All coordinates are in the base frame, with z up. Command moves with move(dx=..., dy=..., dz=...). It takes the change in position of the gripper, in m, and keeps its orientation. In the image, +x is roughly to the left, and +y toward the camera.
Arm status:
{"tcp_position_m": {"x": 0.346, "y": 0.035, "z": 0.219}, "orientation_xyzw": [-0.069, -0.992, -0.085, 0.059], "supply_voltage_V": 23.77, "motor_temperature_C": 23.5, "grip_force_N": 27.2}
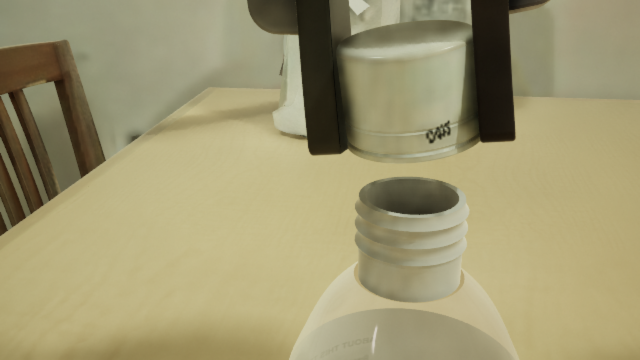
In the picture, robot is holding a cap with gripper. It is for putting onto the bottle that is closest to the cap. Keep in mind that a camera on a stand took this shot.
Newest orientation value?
[-0.069, -0.992, -0.085, 0.059]
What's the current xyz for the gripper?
{"x": 0.346, "y": 0.035, "z": 0.219}
